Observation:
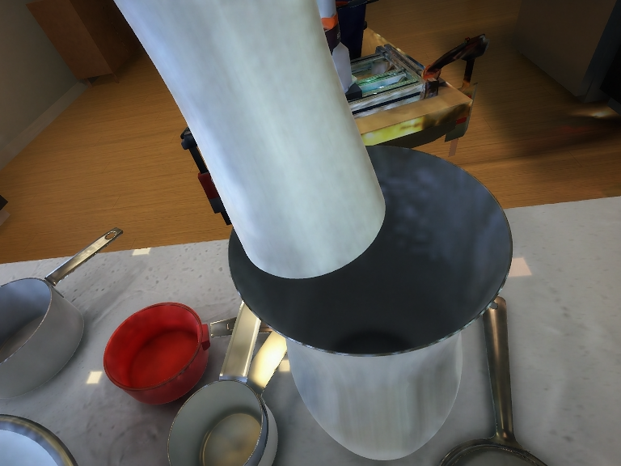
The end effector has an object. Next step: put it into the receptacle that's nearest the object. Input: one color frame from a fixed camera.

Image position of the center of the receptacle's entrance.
(357, 223)
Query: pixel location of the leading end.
(312, 220)
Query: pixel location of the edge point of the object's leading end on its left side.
(246, 237)
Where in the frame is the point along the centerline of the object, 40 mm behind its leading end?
(258, 91)
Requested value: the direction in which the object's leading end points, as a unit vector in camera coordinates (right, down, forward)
[0.29, 0.64, 0.71]
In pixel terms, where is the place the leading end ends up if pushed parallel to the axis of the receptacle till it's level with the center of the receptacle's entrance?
(314, 229)
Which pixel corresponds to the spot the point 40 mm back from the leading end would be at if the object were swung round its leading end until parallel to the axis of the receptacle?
(280, 85)
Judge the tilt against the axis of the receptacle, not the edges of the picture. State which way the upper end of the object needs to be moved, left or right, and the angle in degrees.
Right, 7 degrees
